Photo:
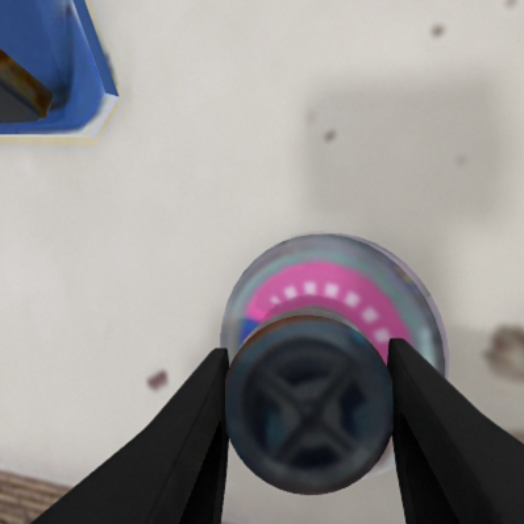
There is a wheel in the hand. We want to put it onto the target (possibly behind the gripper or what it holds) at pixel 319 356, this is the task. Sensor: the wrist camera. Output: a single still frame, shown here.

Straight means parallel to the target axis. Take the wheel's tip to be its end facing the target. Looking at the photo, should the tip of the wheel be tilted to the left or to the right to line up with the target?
To the right.

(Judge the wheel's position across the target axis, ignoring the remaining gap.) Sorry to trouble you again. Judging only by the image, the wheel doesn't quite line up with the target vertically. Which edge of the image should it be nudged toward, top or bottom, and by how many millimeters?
Top, 5.6 mm
